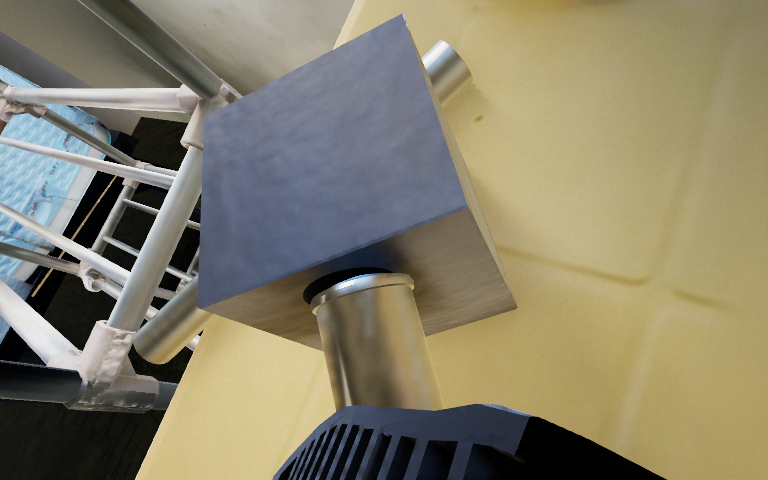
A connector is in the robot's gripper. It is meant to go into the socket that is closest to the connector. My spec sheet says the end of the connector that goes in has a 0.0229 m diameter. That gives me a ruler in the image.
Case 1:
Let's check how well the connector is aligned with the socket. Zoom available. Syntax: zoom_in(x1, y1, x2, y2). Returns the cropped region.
zoom_in(210, 140, 500, 430)
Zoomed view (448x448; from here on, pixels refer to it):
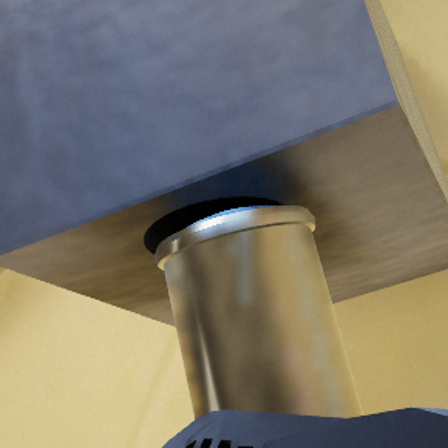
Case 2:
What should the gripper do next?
Swing the connector's back end 4° to the left and 11° toward the viewer, pivoting on its leading end. Move the connector 2 mm to the left and 9 mm away from the viewer. Then guide it straight in.
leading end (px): [229, 214]
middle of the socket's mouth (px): [220, 232]
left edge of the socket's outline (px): [144, 245]
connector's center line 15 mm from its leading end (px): [255, 319]
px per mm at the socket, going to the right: 6.4
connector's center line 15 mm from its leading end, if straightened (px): [247, 317]
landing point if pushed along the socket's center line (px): [228, 204]
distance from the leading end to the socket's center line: 10 mm
